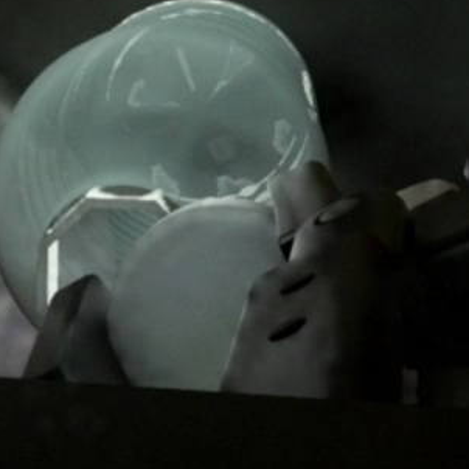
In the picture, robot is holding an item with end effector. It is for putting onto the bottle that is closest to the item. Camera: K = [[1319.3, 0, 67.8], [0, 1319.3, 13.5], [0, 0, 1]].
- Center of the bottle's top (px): (120, 281)
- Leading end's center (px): (229, 309)
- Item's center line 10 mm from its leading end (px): (222, 322)
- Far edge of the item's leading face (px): (199, 416)
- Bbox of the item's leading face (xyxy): [119, 197, 343, 421]
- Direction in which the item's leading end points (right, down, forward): [0.20, 0.05, 0.98]
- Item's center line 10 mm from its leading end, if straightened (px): (227, 330)
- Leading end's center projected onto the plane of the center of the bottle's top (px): (230, 301)

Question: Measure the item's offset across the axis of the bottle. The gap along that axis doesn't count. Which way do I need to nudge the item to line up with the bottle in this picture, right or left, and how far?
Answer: Left, 15.1 mm

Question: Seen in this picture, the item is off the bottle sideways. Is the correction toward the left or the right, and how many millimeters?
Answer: Toward the left, 15.1 mm

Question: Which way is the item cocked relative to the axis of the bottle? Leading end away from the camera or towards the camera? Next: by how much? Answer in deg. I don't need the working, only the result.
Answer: Away, 5 degrees

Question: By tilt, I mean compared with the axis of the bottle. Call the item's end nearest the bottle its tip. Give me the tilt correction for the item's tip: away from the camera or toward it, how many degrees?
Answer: Toward the camera, 5°
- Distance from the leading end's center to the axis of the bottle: 15.2 mm
